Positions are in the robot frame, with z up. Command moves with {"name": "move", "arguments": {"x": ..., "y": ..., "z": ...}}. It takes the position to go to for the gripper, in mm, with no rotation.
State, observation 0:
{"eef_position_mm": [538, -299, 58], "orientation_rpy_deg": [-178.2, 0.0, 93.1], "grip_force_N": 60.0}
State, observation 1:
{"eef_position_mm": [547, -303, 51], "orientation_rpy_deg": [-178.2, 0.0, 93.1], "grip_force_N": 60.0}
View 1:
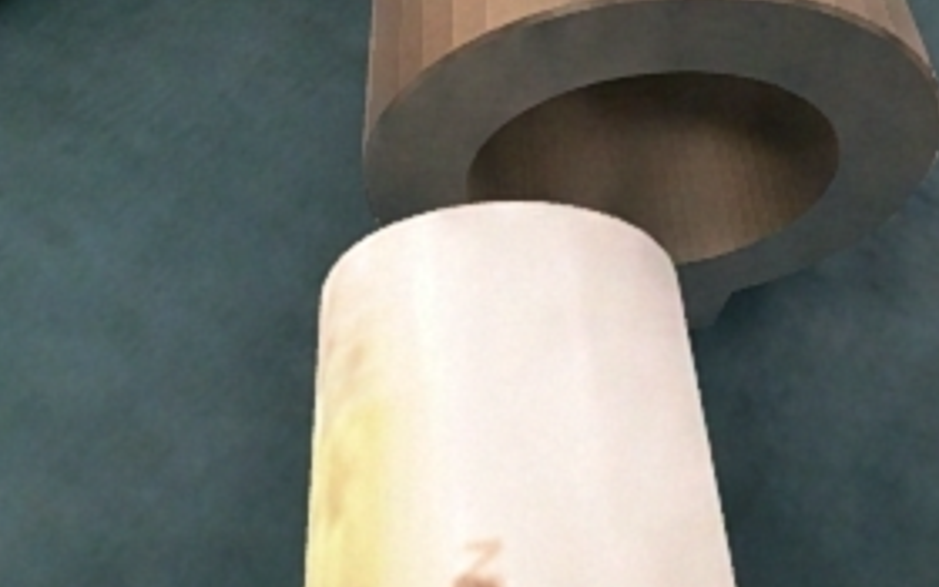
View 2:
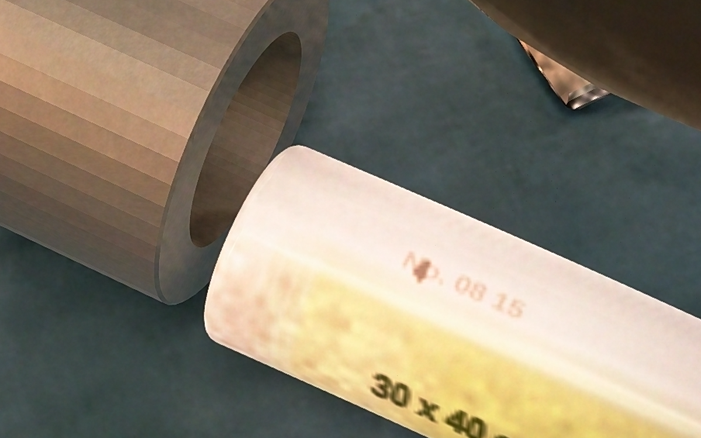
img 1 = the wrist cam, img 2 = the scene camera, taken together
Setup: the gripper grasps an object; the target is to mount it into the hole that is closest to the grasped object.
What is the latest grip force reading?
60.0 N

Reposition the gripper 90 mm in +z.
{"name": "move", "arguments": {"x": 547, "y": -303, "z": 141}}

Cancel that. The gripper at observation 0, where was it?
[538, -299, 58]
